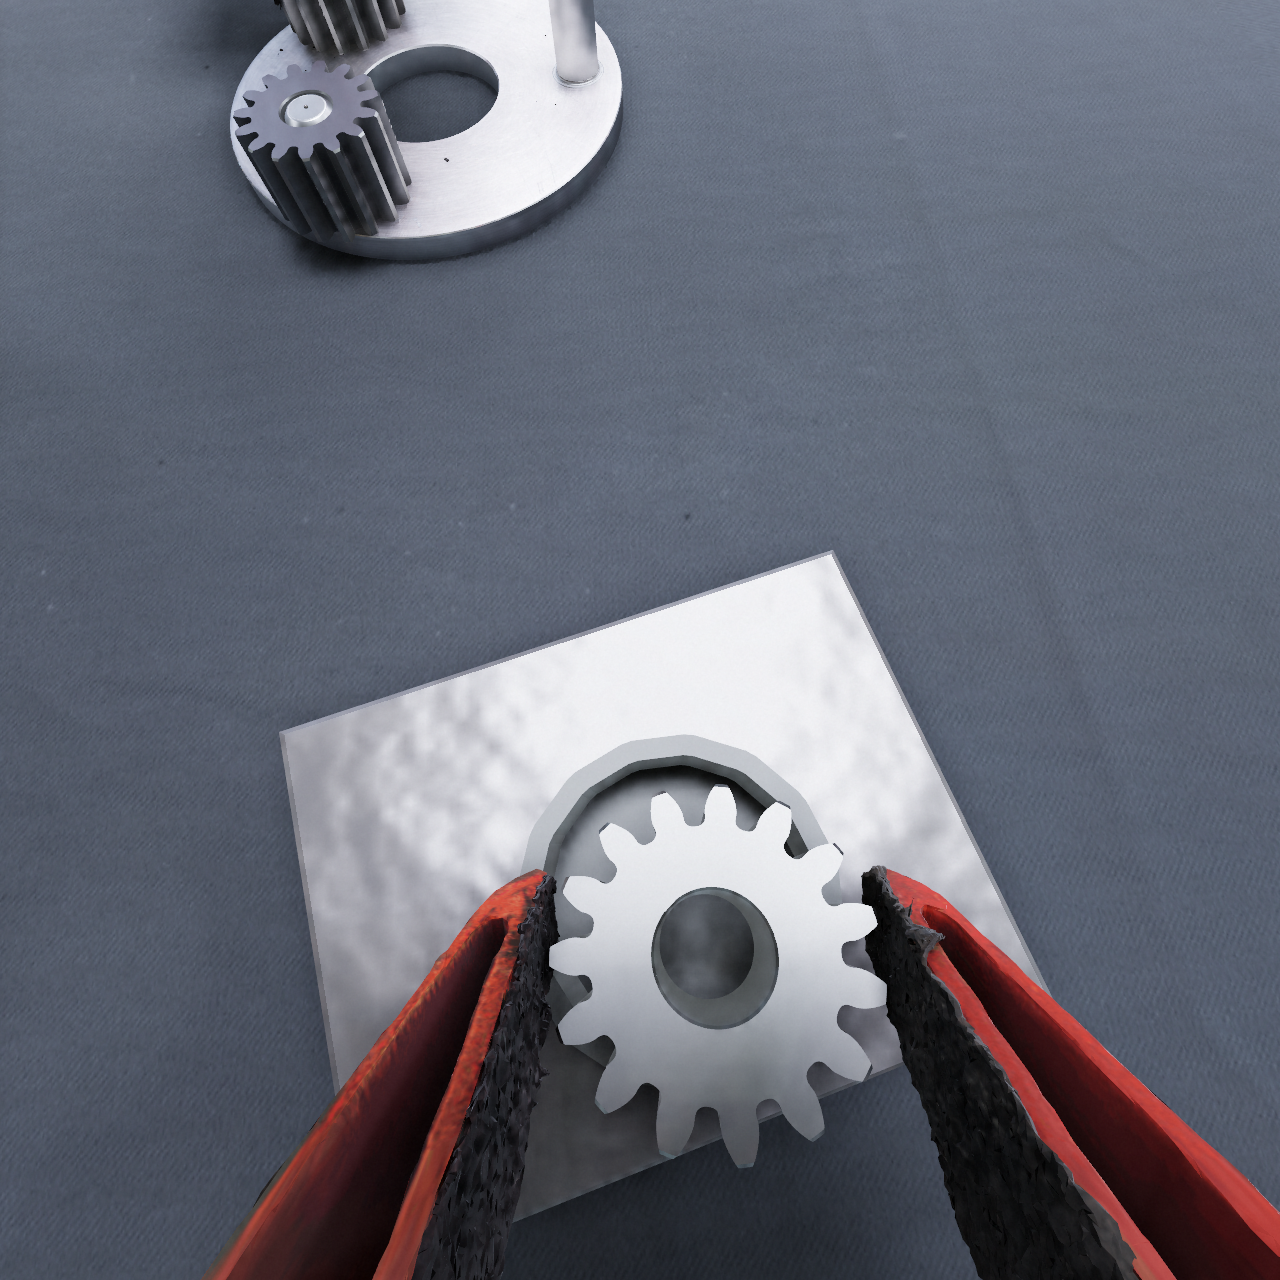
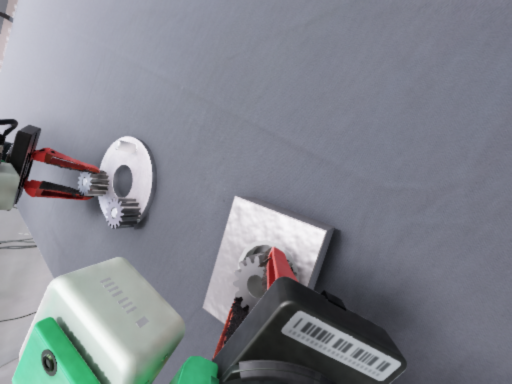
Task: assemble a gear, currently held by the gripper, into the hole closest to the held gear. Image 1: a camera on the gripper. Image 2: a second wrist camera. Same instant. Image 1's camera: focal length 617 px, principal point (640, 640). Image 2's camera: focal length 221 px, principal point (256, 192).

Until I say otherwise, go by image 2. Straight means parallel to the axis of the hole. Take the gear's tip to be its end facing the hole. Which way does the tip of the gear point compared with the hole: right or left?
Right
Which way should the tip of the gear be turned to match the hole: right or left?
Left
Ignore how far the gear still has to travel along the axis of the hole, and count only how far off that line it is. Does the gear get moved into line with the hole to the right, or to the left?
left
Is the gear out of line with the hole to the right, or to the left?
right
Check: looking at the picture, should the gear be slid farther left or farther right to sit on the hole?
Farther left
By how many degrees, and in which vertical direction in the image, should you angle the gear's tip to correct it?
2° up
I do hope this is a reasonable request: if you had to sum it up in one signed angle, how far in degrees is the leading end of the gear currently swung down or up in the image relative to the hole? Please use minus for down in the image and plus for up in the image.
-2°
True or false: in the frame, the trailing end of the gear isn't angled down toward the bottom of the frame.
True
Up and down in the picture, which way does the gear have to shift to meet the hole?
Up
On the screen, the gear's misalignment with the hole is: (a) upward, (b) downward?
(b) downward
